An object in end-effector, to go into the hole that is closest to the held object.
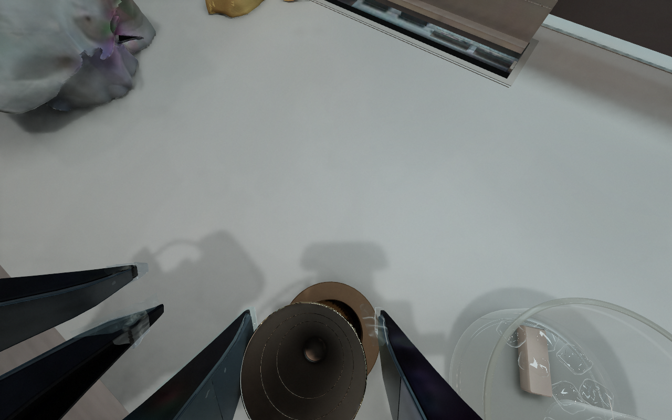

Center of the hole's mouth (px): (329, 333)
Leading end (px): (323, 335)
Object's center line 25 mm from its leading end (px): (321, 338)
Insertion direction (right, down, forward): [0.02, 0.37, 0.93]
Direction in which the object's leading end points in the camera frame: [0.01, 0.37, 0.93]
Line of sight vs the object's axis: 6°
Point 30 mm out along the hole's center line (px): (328, 337)
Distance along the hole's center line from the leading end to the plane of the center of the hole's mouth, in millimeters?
Can't tell exactly from nearly end-on: roughly 0 to 20 mm. A look from the side would settle it.
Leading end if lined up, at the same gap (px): (329, 333)
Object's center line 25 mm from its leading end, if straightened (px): (321, 338)
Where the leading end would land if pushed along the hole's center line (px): (323, 335)
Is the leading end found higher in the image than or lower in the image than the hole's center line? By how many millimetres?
1.0 mm lower
